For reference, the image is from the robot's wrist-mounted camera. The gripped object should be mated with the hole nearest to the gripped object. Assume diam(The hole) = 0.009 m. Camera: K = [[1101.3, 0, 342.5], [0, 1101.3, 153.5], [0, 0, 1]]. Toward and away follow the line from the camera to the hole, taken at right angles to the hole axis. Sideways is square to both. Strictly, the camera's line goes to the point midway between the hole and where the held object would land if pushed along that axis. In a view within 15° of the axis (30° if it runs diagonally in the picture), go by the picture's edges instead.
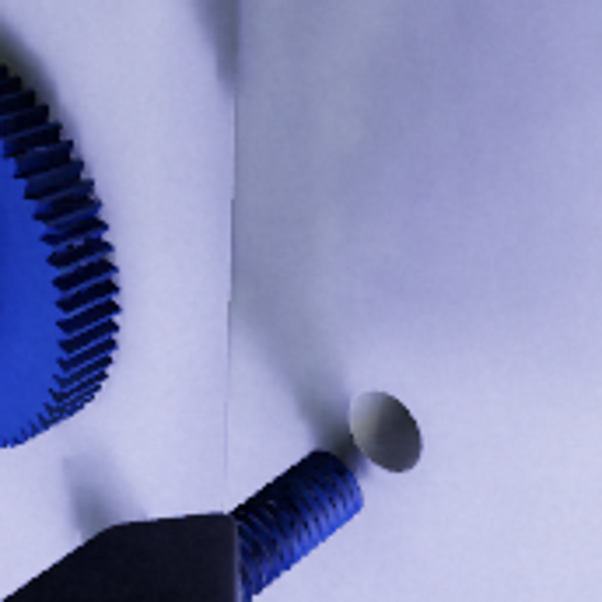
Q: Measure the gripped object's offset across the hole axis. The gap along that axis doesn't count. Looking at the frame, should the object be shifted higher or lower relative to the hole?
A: Higher
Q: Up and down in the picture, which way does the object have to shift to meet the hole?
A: Up
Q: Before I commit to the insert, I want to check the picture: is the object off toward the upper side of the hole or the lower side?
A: It's off toward the lower side in the picture.
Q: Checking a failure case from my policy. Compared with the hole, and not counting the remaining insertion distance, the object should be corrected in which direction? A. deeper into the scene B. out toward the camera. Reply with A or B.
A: B
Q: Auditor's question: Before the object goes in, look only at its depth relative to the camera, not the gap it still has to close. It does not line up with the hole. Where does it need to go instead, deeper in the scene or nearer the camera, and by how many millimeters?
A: Nearer the camera, 7.6 mm
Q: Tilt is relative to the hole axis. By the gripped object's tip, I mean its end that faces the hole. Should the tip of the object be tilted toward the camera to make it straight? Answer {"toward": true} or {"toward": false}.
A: {"toward": false}
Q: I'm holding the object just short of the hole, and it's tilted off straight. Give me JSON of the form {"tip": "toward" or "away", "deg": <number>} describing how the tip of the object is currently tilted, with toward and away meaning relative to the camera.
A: {"tip": "toward", "deg": 12}
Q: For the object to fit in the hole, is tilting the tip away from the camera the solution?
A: Yes
